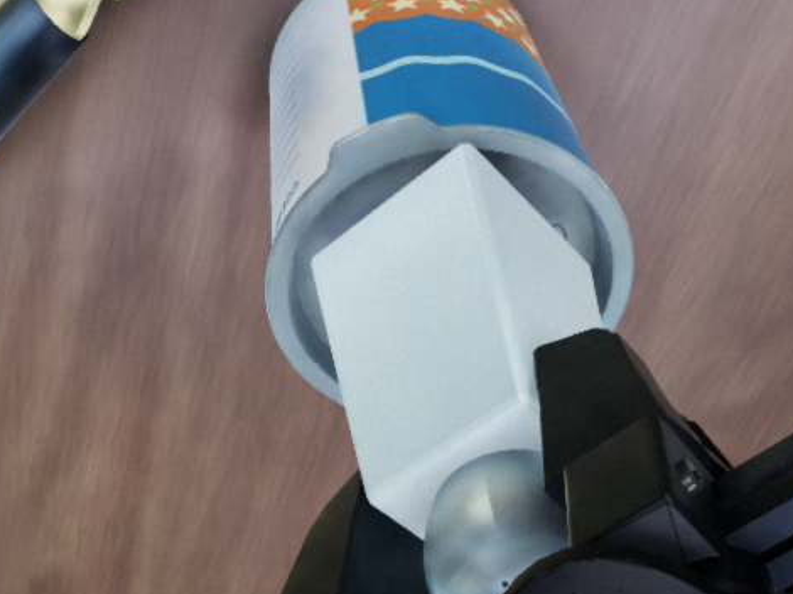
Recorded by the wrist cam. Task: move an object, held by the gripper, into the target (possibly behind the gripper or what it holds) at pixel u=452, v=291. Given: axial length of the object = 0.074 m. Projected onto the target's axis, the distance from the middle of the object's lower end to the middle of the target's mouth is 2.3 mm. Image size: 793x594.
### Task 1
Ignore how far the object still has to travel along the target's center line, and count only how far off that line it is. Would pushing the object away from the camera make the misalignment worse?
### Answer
No

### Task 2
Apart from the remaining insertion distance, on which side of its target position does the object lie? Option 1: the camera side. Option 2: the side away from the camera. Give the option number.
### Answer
1

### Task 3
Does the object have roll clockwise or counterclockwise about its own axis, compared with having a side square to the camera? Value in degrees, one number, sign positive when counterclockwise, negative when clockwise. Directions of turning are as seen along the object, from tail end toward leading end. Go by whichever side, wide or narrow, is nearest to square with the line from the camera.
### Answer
29

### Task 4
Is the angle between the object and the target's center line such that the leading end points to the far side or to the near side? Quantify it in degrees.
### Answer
Near side, 2 degrees

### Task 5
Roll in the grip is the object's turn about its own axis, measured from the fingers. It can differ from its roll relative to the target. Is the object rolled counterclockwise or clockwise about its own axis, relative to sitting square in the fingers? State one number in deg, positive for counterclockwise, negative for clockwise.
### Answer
0

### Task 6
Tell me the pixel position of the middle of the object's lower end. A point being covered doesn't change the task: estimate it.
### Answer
(452, 261)

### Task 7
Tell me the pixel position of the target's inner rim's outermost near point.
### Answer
(423, 153)

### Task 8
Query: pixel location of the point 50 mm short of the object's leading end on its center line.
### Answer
(499, 472)

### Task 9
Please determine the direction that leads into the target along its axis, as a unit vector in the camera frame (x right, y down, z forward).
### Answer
[-0.11, -0.63, 0.77]

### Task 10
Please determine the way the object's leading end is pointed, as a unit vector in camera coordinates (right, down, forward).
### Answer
[-0.12, -0.65, 0.75]

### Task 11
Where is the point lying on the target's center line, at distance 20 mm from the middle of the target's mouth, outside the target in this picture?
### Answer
(467, 363)

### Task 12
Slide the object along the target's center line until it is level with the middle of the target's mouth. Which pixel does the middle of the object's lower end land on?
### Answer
(450, 253)
